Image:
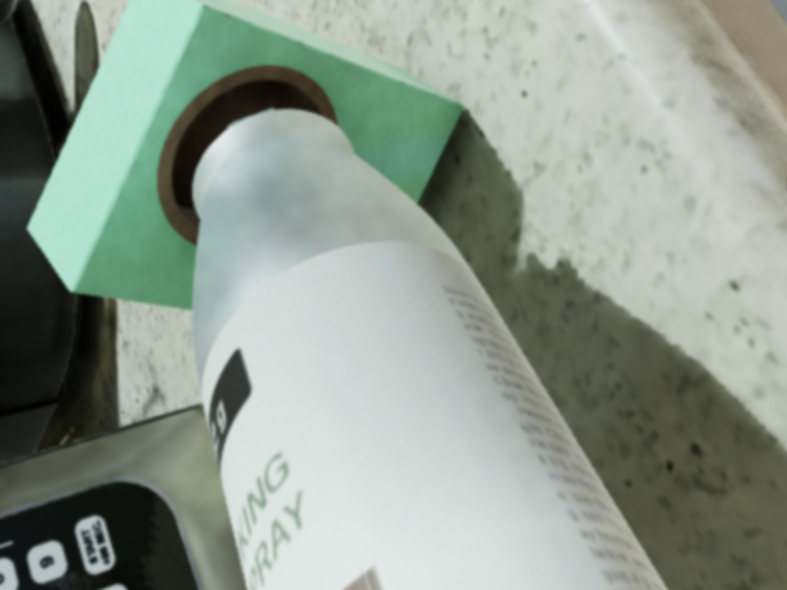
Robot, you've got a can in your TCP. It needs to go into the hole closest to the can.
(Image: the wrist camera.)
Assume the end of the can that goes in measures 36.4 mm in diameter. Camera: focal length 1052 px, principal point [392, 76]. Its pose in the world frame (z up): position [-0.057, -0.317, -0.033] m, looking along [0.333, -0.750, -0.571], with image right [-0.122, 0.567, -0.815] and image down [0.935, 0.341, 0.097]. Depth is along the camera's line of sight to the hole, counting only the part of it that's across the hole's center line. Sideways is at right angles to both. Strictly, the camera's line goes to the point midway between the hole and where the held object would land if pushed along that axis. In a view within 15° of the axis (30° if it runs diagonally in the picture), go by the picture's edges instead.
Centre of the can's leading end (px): [264, 156]
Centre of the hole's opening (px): [252, 160]
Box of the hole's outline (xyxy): [171, 79, 326, 238]
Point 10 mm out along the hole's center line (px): [272, 178]
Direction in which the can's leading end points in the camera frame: [-0.32, -0.48, 0.82]
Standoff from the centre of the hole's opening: 8.6 mm
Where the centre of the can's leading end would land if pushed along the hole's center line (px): [246, 141]
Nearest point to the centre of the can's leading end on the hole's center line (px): [269, 175]
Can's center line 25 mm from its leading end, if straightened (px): [321, 204]
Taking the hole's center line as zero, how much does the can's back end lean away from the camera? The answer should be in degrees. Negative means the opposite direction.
-5
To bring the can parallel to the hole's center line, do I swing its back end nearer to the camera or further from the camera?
Further
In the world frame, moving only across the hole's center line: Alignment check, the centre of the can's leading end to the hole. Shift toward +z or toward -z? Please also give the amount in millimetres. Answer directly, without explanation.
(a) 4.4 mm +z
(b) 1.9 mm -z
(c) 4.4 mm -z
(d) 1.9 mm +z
b
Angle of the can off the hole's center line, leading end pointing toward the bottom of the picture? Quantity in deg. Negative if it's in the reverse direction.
-16
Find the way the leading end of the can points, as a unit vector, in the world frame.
[-0.14, -0.96, -0.25]
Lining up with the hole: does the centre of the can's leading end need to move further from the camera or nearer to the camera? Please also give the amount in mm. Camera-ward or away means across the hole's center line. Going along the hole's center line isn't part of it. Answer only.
4.9 mm further
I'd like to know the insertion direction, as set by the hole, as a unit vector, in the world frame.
[0.00, -1.00, 0.00]
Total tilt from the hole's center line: 16 deg
